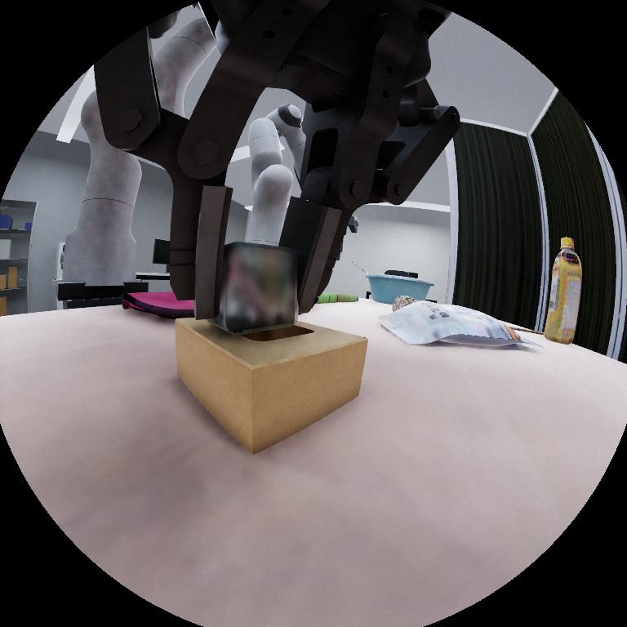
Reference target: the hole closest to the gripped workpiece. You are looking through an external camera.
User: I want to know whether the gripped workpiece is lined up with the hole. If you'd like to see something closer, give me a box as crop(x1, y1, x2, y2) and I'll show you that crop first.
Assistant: crop(150, 170, 360, 380)
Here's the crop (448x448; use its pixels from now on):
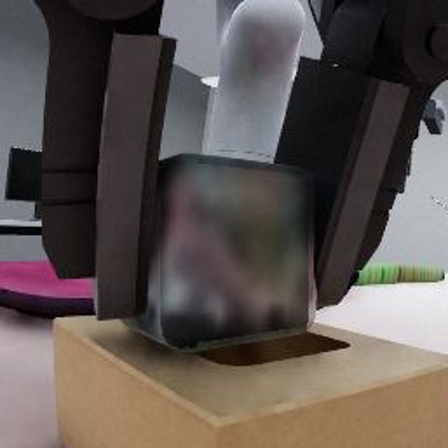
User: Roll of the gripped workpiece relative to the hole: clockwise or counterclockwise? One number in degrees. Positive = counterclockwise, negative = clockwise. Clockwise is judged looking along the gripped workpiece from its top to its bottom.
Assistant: -5
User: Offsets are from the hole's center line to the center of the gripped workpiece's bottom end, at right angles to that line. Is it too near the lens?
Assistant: Yes
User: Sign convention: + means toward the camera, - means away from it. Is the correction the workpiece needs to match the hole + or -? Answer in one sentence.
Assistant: The correction is -.
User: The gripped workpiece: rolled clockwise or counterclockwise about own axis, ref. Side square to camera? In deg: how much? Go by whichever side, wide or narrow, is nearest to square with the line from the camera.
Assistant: counterclockwise, 28°
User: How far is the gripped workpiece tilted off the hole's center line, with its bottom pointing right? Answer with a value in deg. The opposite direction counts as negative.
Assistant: +4
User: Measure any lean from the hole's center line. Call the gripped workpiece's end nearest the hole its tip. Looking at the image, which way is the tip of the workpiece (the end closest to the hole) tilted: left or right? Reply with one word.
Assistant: right
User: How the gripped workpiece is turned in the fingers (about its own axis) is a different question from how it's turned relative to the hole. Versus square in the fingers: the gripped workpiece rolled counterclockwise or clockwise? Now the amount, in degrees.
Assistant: counterclockwise, 11°
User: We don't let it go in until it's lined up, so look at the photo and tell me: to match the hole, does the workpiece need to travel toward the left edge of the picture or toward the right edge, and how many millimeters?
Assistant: Toward the right edge, 5 mm
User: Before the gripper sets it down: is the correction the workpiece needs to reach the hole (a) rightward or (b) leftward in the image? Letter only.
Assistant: a
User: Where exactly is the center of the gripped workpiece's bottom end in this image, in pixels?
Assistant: (212, 331)
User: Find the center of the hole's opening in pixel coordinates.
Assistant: (244, 336)
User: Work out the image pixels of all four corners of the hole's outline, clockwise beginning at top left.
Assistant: (129, 324), (254, 316), (367, 347), (228, 368)
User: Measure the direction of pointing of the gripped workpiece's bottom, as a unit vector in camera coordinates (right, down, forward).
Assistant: [-0.03, 0.99, 0.14]
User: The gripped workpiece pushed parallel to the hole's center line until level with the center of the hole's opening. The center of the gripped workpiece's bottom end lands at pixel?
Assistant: (212, 338)
